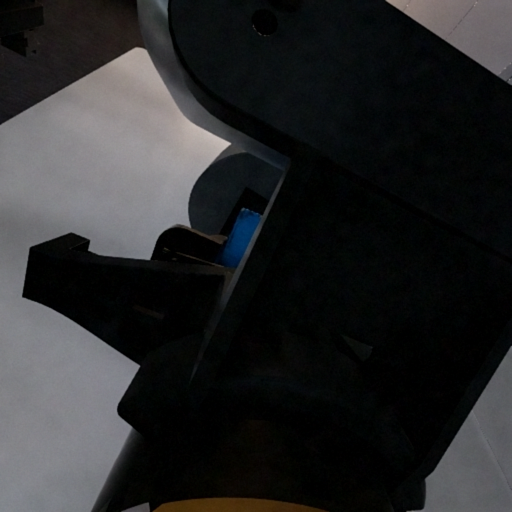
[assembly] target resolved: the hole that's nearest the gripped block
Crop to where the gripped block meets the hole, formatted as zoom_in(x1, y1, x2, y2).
zoom_in(170, 160, 380, 370)
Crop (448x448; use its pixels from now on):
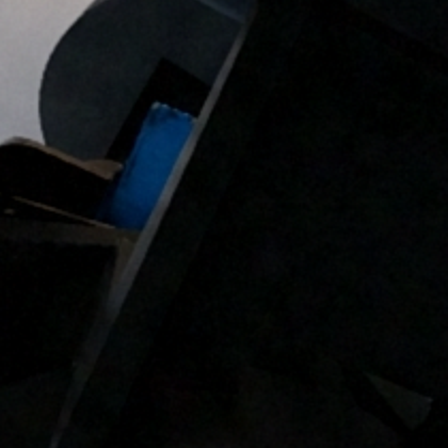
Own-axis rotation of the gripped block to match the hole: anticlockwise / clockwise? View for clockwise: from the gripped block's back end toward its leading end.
Clockwise
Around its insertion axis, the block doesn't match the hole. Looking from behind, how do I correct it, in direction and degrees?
Clockwise by 6.0°
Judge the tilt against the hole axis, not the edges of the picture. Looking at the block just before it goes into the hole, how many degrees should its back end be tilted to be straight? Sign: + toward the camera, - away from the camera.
+18.8°
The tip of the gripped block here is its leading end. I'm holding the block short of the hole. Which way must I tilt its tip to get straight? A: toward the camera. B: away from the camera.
B
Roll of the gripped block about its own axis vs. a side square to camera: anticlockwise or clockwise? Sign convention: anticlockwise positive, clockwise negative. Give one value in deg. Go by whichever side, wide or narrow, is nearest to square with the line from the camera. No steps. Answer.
-9.7
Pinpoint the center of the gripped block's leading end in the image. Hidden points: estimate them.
[202, 168]
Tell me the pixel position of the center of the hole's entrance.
[192, 150]
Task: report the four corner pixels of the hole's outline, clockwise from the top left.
[162, 56], [295, 138], [216, 225], [102, 161]
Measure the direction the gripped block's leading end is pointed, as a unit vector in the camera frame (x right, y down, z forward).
[0.28, -0.83, 0.48]
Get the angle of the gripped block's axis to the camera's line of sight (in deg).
57.2
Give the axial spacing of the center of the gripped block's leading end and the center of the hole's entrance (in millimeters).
10
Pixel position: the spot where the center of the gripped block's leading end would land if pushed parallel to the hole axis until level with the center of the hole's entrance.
[207, 152]
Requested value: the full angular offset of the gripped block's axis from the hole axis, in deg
18.8
